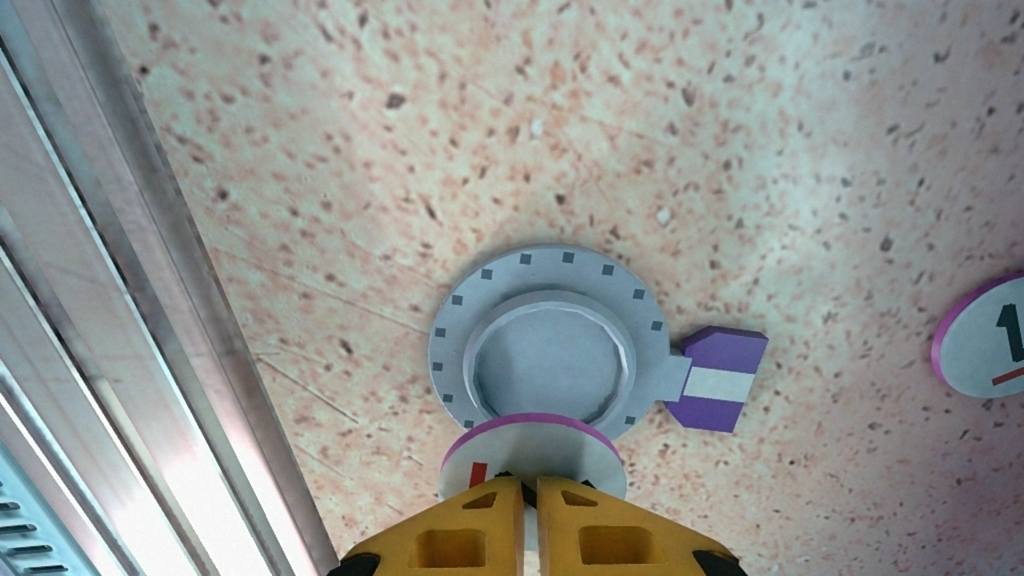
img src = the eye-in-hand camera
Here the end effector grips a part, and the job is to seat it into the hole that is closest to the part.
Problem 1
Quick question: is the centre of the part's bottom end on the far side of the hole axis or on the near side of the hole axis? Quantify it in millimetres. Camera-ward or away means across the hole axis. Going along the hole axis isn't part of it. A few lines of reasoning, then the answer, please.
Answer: Leading end at [531, 480], hole at [550, 377]
Gap along the axis ≈ 30.8 mm
Pushed straight in, it lands at [528, 396]
Its miss has a component of 18.1 px to the far side
Scale that way ≈ 3.0 px/mm
Offset = 18.1 / 3.0 = 6.0 mm
So: far side, 6.0 mm
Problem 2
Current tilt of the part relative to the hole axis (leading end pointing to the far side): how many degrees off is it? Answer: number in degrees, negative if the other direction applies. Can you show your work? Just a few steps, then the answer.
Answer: If it were straight, the part would be seen about 45° from end-on
It's seen about 51° from end-on
Its tail end leans 51 - 45 = 6° to the far side, so its leading end points to the near side
So: -6
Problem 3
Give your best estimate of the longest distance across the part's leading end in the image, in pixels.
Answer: 183 px
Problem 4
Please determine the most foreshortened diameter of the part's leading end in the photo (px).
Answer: 126 px
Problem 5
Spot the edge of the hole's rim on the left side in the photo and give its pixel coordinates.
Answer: [475, 382]
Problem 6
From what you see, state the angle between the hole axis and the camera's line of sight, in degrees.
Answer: 33°
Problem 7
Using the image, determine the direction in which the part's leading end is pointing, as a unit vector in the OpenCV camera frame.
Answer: [0.00, -0.45, 0.89]
